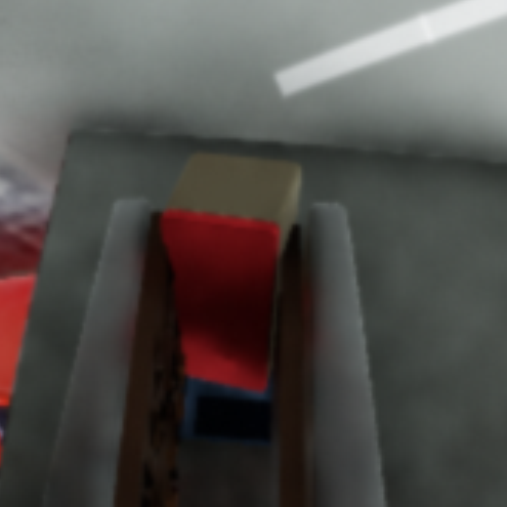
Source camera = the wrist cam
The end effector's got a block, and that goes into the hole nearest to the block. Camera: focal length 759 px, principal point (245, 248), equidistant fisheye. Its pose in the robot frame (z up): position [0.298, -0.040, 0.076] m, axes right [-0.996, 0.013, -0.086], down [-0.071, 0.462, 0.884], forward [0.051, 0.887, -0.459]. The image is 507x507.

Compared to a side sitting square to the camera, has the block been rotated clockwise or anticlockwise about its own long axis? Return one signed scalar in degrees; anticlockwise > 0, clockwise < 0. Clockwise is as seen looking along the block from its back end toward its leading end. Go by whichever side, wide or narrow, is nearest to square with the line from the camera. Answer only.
-19
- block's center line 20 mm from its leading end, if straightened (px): (231, 295)
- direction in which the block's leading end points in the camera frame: [0.01, 0.61, 0.80]
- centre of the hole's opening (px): (233, 399)
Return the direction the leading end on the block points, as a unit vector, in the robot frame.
[-0.01, 0.99, 0.17]
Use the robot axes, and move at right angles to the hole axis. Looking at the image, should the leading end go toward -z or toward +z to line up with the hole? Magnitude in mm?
3 mm +z
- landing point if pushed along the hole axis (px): (234, 377)
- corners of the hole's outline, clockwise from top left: (190, 357), (284, 365), (278, 442), (181, 433)
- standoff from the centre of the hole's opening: 9 mm
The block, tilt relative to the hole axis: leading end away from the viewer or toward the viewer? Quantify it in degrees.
10° toward
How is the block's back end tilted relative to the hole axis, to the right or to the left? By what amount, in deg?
0°
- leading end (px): (233, 356)
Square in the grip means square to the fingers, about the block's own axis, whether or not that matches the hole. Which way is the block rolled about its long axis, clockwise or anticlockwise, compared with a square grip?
clockwise
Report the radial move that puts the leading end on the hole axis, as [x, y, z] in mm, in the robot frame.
[-0.2, 0.0, 3.4]
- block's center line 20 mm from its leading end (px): (230, 268)
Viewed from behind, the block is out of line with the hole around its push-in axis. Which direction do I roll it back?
Counterclockwise
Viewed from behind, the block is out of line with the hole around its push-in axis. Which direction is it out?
Clockwise
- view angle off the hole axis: 16°
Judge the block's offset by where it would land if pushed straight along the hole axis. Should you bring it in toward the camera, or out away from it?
In toward the camera
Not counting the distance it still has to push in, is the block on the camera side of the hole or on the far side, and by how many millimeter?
On the far side, 3 mm.
